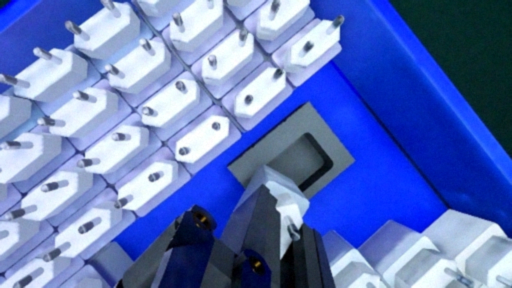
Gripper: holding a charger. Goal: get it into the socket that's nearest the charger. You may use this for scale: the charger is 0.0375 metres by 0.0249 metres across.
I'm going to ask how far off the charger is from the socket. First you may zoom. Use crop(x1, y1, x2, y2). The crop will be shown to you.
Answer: crop(160, 48, 400, 288)
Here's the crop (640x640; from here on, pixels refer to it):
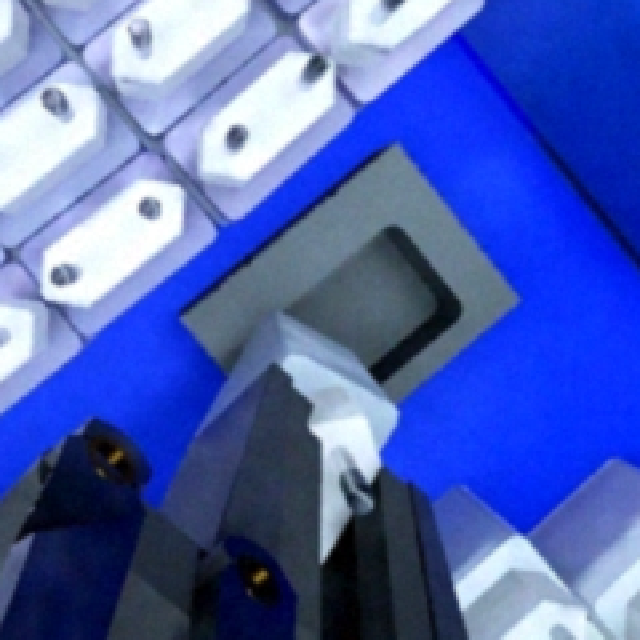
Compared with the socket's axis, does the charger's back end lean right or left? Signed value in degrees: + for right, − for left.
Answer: -1
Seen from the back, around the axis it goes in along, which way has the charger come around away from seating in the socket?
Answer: Counterclockwise
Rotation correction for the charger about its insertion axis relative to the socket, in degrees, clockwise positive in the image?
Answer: +22
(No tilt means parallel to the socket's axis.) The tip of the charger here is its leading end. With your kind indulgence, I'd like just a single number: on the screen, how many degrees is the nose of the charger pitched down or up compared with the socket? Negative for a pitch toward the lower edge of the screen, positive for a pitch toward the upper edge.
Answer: +7°
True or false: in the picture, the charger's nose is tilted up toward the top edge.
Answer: True
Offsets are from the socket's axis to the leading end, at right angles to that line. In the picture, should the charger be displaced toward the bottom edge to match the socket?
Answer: No
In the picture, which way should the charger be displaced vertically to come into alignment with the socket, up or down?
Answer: Up
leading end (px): (275, 399)
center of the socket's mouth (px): (366, 320)
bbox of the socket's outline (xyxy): [261, 219, 468, 422]
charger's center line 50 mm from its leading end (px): (302, 482)
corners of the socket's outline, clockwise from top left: (261, 329), (395, 219), (468, 311), (336, 422)
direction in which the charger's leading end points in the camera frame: [-0.07, -0.13, 0.99]
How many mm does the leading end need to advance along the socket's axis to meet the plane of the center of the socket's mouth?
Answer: Hard to tell from nearly end-on: roughly 0 to 9 mm. A side view would settle it.
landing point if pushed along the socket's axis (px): (274, 397)
